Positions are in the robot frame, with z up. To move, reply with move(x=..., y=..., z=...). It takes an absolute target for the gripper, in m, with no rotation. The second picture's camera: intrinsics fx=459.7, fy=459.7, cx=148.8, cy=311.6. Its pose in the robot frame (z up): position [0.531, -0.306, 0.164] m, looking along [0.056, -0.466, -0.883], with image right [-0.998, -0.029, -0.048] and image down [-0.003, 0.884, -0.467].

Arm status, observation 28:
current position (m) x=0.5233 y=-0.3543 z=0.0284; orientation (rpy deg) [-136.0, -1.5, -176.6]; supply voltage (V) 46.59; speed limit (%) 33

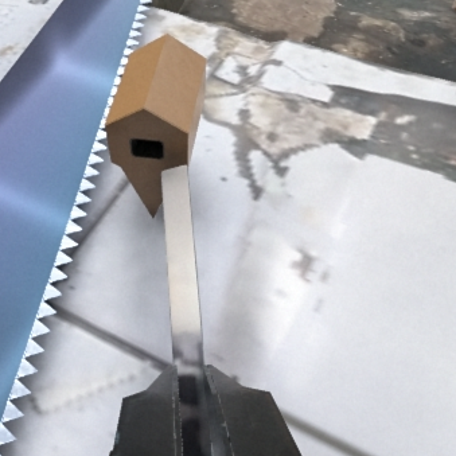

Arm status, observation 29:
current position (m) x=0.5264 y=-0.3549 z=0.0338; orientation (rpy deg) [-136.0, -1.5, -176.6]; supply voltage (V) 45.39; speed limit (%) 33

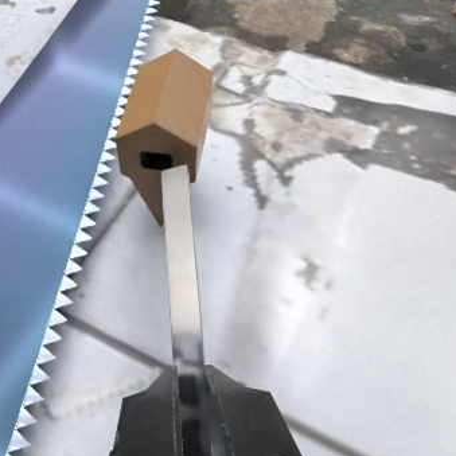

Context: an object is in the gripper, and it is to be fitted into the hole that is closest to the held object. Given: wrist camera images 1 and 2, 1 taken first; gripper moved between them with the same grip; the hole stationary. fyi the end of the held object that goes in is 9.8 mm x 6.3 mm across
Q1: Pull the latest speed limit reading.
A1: 33%
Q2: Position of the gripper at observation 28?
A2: x=0.5233 y=-0.3543 z=0.0284
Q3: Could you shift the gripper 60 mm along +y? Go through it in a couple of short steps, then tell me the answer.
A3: Now at x=0.5264 y=-0.3549 z=0.0338
Move by x=0.0000 y=0.0600 z=0.0000
x: 0.5264 + 0.0000 = 0.5264
y: -0.3549 + 0.0600 = -0.2949
z: 0.0338 + 0.0000 = 0.0338
So: move(x=0.5264, y=-0.2949, z=0.0338)
